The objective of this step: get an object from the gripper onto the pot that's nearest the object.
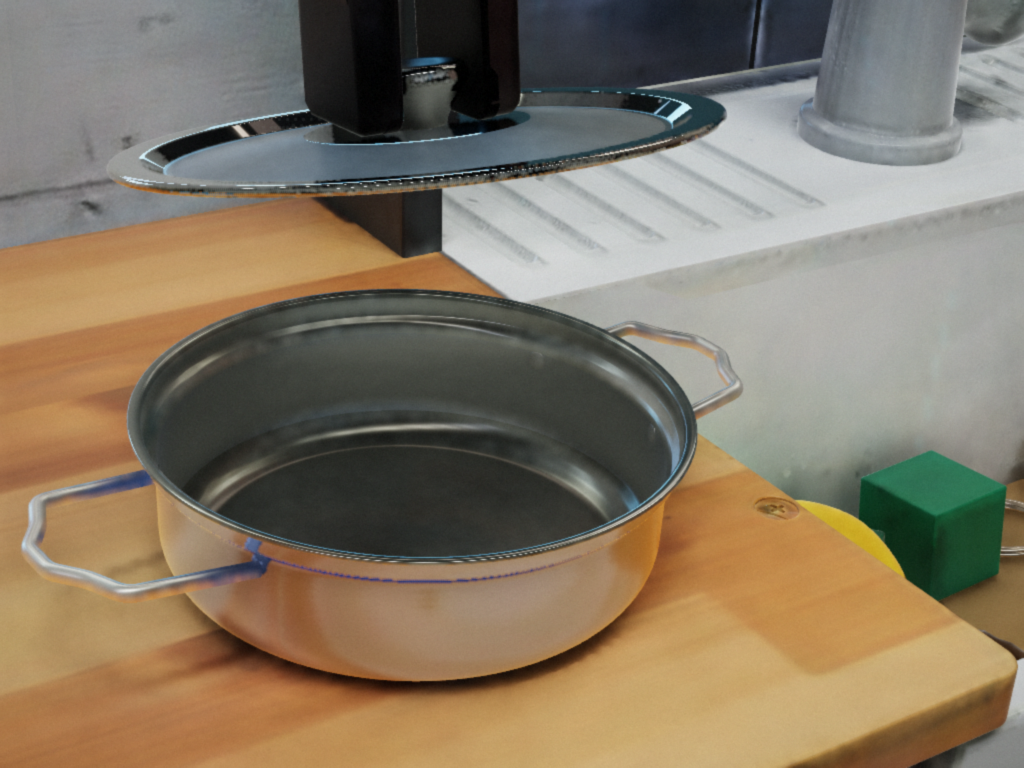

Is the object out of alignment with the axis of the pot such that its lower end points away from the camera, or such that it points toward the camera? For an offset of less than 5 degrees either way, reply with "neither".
Toward
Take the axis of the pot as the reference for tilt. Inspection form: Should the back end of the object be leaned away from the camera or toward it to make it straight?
The back end should be leaned 12° toward the camera.
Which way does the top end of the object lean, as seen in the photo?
Left
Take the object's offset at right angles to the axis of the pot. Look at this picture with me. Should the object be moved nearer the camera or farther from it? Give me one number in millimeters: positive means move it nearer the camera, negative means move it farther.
-5.8 mm
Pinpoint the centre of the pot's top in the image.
(414, 406)
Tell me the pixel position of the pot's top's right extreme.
(697, 416)
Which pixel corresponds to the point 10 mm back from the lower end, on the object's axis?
(412, 87)
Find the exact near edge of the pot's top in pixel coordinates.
(410, 563)
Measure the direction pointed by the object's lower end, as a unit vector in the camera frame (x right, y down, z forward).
[0.08, 0.96, 0.27]
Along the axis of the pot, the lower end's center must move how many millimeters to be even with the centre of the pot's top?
50.3 mm
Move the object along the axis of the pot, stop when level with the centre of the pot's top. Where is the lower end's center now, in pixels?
(409, 422)
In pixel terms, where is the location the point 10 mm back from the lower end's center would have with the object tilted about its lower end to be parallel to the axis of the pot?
(420, 89)
